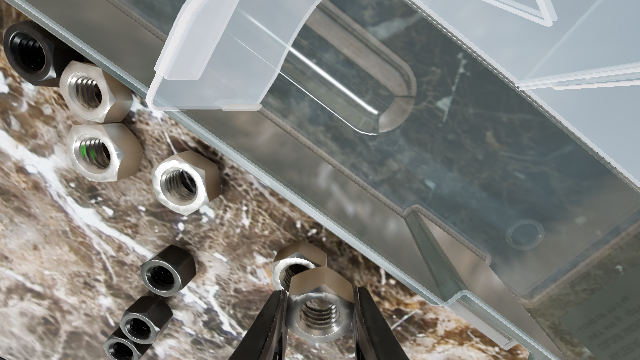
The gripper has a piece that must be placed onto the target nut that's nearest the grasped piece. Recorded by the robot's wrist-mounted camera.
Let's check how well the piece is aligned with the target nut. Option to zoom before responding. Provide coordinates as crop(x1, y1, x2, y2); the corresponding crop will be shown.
crop(230, 190, 400, 360)
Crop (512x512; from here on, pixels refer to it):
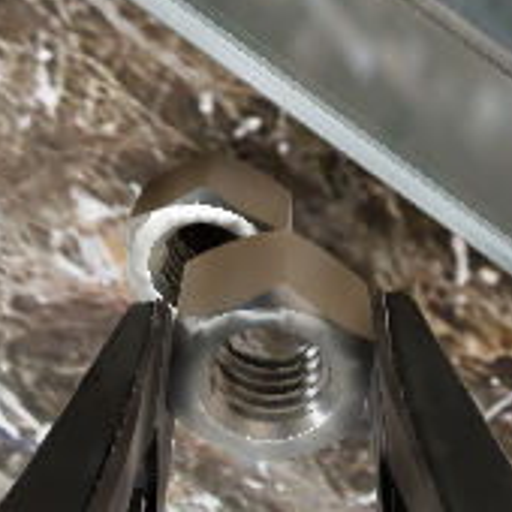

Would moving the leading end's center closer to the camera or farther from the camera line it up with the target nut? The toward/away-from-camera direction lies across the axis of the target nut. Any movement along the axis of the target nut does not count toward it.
farther

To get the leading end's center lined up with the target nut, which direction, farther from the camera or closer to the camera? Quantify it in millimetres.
3.6 mm farther
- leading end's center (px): (270, 308)
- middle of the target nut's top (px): (204, 271)
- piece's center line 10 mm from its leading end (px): (268, 369)
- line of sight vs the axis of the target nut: 40.2 degrees
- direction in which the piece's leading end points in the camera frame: [0.02, -0.30, 0.95]
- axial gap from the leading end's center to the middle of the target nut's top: 8.1 mm
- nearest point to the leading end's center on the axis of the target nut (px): (192, 311)
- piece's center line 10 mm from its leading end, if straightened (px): (260, 367)
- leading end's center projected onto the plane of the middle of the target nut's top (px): (276, 267)
